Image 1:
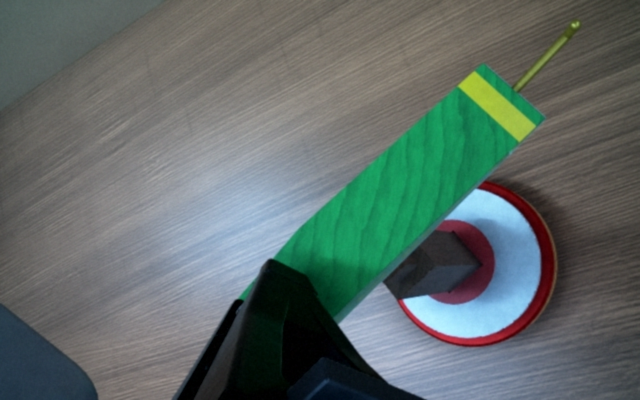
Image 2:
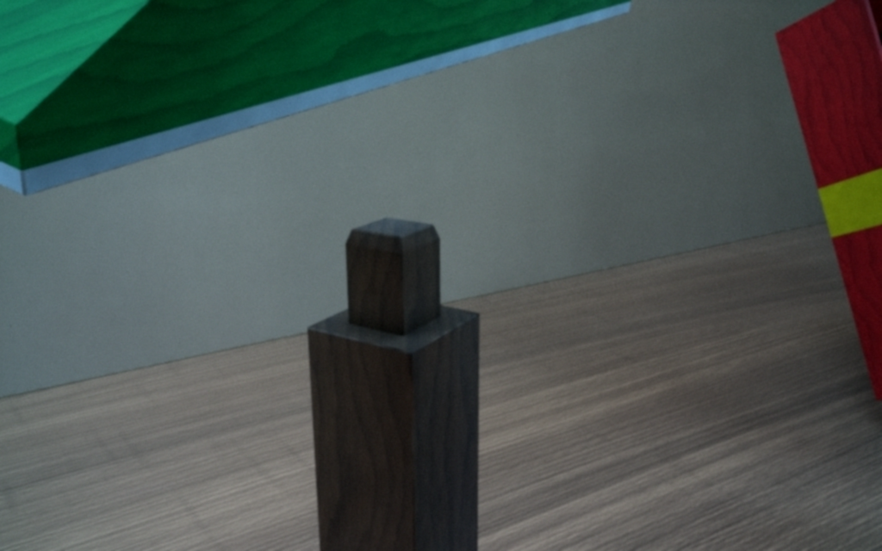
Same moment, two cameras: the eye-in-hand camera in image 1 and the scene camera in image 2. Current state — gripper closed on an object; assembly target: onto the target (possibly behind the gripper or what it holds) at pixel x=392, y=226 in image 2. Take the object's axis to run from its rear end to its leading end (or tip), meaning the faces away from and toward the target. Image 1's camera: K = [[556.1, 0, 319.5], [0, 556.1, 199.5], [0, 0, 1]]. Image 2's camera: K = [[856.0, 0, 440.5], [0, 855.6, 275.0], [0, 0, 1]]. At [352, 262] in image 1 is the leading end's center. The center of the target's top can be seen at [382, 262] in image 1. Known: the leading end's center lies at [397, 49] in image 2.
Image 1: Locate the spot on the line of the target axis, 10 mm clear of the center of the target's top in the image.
[373, 262]
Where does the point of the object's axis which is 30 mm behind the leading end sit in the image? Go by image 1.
[320, 281]
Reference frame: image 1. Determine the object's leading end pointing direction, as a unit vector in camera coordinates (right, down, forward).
[0.43, -0.12, 0.90]
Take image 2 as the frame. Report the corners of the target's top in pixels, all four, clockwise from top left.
[349, 228], [386, 216], [435, 224], [399, 237]
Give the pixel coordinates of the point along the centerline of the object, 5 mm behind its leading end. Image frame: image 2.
[400, 22]
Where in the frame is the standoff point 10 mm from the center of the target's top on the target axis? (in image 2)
[391, 177]
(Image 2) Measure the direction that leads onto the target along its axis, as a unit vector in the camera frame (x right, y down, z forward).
[0.00, 0.96, 0.30]
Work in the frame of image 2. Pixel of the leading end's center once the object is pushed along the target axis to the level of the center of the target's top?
[400, 225]
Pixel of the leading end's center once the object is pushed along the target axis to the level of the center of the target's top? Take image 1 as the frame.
[386, 262]
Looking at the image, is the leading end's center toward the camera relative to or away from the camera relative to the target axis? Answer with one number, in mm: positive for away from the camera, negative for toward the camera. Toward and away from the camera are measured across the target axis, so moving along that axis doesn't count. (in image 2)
0.6
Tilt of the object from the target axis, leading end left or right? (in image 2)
left
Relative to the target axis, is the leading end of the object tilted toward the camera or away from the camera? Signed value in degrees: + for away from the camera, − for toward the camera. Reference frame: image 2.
11.6
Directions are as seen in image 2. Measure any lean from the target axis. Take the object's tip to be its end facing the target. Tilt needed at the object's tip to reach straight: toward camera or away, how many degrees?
Toward, 11.6°
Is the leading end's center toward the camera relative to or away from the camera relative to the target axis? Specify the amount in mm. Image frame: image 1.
toward, 1.7 mm
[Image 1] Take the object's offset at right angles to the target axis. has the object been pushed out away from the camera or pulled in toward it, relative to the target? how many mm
pulled in toward the camera, 1.7 mm
